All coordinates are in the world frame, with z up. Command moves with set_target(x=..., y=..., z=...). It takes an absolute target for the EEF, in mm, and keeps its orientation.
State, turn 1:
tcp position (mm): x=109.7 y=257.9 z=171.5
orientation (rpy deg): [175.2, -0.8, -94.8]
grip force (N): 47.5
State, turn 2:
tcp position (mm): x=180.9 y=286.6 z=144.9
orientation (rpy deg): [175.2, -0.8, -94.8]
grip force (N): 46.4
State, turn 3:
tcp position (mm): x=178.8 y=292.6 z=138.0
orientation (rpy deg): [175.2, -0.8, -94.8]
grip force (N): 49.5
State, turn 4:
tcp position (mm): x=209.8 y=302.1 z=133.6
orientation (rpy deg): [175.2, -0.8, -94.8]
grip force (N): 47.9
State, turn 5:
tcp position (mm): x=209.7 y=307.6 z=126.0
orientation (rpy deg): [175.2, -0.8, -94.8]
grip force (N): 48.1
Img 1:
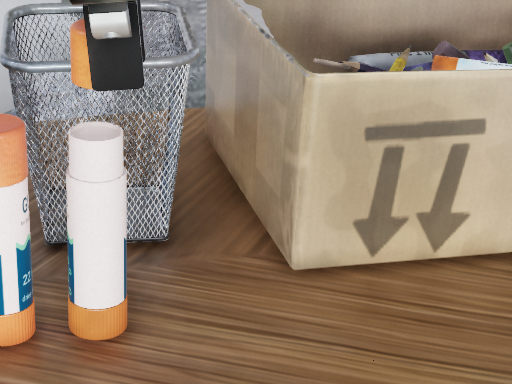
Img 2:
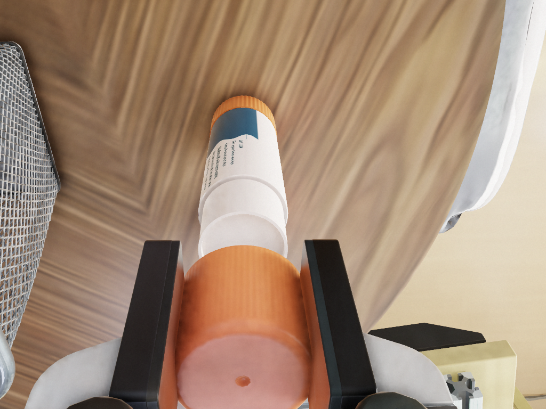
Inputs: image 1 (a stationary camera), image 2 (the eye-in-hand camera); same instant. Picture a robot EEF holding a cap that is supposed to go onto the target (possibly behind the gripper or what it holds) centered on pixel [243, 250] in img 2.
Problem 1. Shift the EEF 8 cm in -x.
set_target(x=129.7, y=307.6, z=126.0)
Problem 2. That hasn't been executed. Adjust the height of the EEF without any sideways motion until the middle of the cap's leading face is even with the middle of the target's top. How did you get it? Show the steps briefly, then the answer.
Now at x=209.7 y=307.6 z=126.0
Move by x=0.0 y=0.0 z=-24.0
x: 209.7 + 0.0 = 209.7
y: 307.6 + 0.0 = 307.6
z: 126.0 - 24.0 = 102.0
Final answer: set_target(x=209.7, y=307.6, z=102.0)
